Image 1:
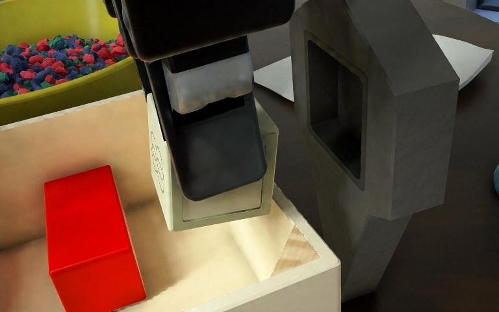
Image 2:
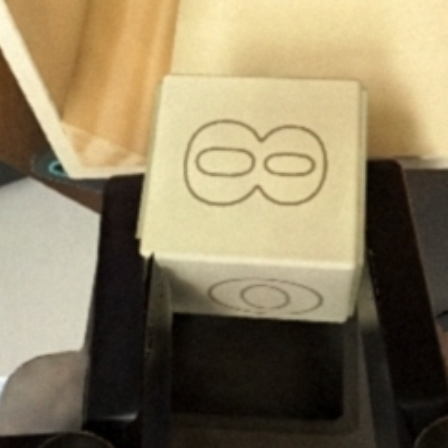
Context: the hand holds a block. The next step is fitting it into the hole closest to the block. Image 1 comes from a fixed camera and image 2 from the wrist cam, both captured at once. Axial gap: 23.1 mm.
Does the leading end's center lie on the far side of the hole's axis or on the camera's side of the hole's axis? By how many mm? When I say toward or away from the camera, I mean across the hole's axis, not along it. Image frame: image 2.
far side, 7.7 mm

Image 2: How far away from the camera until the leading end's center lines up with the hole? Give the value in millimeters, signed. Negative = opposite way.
-7.7

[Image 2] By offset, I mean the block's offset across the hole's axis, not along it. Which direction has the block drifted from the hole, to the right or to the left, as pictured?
It has drifted to the right.

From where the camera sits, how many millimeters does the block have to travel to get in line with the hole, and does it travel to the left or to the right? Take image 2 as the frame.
2.8 mm, to the left

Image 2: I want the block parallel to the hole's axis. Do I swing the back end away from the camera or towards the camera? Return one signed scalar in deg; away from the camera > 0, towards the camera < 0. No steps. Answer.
+9
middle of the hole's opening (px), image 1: [332, 107]
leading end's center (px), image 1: [258, 147]
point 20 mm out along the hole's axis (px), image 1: [268, 124]
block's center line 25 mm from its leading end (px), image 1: [173, 158]
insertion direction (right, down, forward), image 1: [0.94, -0.26, 0.21]
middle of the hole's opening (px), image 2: [252, 332]
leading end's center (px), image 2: [263, 236]
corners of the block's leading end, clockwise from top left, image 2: [181, 156], [356, 163], [353, 325], [165, 312]
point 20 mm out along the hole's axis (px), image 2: [248, 286]
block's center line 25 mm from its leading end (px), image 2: [258, 176]
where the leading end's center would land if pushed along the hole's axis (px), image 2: [265, 293]
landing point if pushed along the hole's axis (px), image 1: [330, 127]

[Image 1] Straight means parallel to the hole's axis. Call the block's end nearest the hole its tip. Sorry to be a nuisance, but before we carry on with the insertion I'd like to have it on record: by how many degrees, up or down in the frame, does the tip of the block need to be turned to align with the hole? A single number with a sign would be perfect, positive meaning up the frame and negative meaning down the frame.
+7°

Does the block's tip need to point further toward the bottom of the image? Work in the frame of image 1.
No
